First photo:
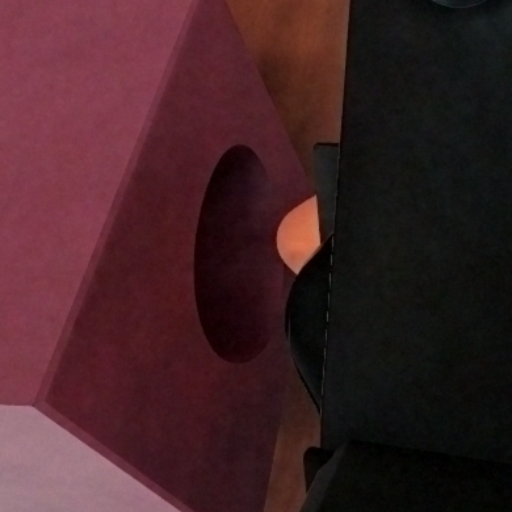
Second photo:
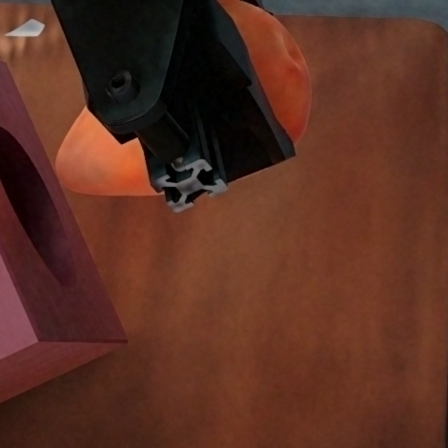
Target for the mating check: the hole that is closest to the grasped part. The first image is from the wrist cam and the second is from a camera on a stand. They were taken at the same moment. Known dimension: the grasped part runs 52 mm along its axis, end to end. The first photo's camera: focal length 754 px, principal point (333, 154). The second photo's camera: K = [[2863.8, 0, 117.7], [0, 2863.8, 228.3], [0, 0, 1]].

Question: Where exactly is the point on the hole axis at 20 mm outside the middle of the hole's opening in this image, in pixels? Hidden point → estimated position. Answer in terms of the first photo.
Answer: (364, 254)

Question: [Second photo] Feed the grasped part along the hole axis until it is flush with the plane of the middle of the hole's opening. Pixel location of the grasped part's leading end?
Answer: (29, 192)

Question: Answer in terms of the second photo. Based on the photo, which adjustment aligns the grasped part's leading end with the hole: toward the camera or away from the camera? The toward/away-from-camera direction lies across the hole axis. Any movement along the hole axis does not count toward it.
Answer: toward

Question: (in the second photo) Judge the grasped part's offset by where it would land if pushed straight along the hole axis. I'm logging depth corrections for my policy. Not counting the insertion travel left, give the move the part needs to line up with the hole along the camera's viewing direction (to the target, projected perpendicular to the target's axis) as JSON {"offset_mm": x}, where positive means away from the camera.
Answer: {"offset_mm": -2.0}

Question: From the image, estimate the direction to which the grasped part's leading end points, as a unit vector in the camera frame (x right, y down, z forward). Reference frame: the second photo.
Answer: [-0.84, 0.44, 0.31]

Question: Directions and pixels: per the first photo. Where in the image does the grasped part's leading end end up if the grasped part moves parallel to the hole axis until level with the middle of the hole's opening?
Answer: (240, 238)

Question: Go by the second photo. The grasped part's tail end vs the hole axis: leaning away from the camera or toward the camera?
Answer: toward

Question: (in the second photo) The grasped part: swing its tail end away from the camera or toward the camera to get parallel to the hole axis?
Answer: away

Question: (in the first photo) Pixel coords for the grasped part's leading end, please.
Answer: (280, 237)

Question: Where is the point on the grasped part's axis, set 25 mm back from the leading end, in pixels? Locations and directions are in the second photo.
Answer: (169, 118)

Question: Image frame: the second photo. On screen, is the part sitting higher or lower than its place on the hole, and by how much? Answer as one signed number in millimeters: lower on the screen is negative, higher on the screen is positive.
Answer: +2.7 mm

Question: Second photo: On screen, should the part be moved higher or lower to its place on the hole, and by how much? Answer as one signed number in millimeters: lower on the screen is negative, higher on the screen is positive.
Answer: -2.7 mm

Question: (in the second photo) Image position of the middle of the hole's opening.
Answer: (33, 205)

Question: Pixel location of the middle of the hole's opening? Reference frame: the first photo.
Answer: (245, 256)

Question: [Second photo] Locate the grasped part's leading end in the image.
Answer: (60, 177)

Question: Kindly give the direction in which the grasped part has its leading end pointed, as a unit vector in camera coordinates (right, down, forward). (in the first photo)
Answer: [-0.93, -0.03, 0.38]

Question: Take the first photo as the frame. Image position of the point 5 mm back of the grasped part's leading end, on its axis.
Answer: (309, 239)

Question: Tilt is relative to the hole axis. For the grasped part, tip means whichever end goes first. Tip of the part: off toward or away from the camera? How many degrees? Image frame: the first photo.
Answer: Away, 5°

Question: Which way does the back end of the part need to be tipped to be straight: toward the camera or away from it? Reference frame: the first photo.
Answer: The back end needs to be tipped away from the camera.
